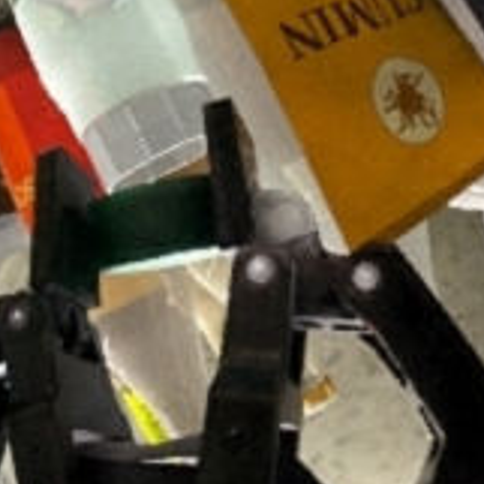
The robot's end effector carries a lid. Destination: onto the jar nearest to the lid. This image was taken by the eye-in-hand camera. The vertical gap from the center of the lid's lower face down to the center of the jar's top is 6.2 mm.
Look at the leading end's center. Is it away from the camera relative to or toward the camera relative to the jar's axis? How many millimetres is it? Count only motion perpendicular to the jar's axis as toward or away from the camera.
Can't tell exactly from this view: somewhere between 8.0 mm toward and 13.0 mm away. I'd look again from closer, or from another side.
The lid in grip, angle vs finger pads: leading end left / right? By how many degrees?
left, 1°
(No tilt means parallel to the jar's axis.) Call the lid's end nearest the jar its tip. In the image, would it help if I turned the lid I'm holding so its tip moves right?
No
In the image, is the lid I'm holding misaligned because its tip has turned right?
Yes
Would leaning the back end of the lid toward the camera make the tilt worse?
Yes
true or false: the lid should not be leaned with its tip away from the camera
true
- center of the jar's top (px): (169, 162)
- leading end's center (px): (162, 195)
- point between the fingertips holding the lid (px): (143, 141)
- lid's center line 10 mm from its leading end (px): (170, 232)
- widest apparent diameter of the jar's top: 140 px
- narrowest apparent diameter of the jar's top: 21 px
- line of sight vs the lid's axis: 79°
